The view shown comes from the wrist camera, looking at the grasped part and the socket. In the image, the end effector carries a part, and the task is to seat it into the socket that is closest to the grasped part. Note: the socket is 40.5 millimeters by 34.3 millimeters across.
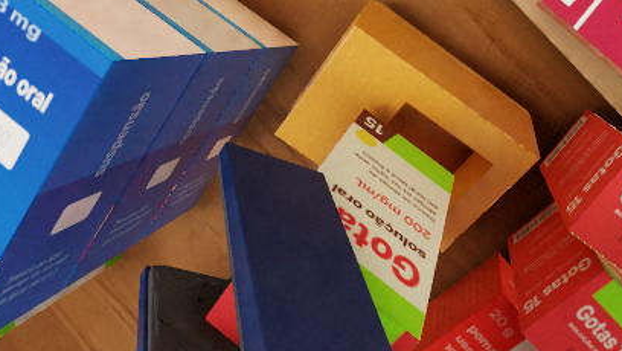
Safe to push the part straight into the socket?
Not yet. Swing the part's rear end 5.1 degrees right and 6.7 degrees away from the camera, pivoting on its leading end. Move the part 13.4 mm right and 1.8 mm away from the camera. Then push it straight in.
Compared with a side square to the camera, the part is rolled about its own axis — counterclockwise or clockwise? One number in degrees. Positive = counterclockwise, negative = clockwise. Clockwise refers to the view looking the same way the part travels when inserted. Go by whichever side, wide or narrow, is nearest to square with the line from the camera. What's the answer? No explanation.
-11.2
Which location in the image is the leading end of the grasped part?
(382, 174)
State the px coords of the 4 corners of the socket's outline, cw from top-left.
(406, 101), (494, 164), (436, 222), (353, 163)
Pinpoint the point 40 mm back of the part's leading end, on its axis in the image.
(356, 227)
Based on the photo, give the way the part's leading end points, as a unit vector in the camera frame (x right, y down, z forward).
[0.29, -0.25, 0.92]
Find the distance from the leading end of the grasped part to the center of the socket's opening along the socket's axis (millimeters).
15.9 mm
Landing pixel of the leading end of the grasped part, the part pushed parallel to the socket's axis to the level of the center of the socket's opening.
(387, 152)
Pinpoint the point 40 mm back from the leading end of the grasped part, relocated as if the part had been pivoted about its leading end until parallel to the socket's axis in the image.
(365, 243)
